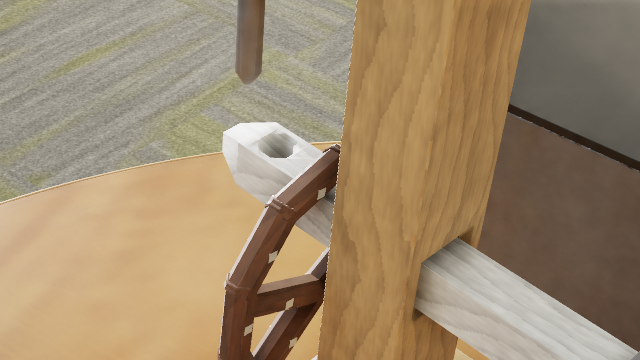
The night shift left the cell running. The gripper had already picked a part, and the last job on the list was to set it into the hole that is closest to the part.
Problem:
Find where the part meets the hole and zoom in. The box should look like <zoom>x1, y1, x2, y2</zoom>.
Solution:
<zoom>100, 0, 380, 280</zoom>
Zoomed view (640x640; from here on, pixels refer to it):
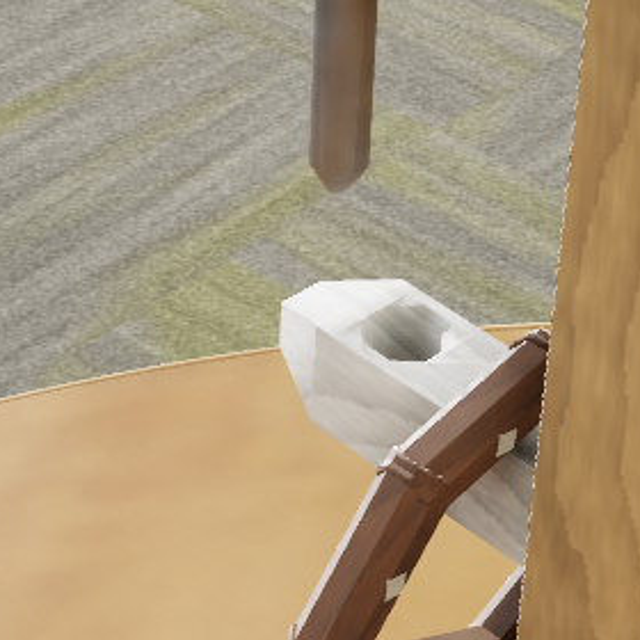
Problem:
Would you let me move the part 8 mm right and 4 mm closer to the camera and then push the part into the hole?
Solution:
No. Swing the part's rear end 4° farther from the camera, pivoting on its leading end. Then make that move, and push it straight in.
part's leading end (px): (338, 187)
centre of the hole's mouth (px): (407, 333)
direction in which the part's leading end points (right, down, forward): [-0.08, 0.73, 0.68]
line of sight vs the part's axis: 52°
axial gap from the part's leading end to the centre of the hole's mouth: 15 mm
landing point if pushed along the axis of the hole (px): (332, 307)
